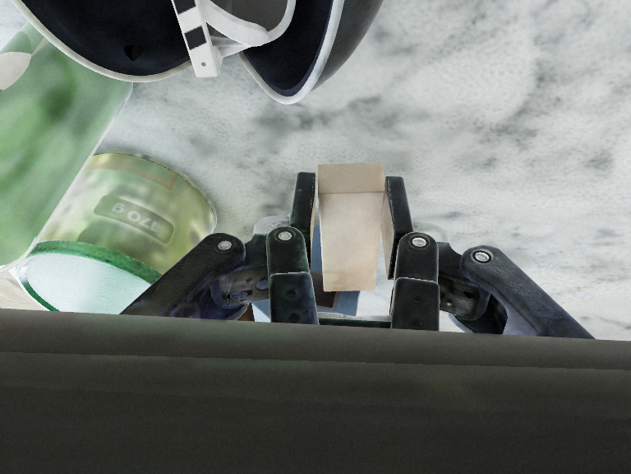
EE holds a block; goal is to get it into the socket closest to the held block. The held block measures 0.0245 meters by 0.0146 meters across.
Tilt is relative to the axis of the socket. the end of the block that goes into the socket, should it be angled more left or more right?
left
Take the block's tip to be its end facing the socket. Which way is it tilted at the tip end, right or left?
right
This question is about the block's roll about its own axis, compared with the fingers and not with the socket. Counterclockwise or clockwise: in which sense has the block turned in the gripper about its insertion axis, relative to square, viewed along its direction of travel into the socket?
Counterclockwise
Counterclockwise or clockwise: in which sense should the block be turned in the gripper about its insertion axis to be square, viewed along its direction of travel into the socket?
Clockwise
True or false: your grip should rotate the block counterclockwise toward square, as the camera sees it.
False
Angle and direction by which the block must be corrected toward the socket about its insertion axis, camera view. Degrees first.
13° clockwise
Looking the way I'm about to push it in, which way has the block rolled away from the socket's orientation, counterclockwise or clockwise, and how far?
Counterclockwise, 13°.
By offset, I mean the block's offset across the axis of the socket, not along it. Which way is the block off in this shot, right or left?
It's off to the right.
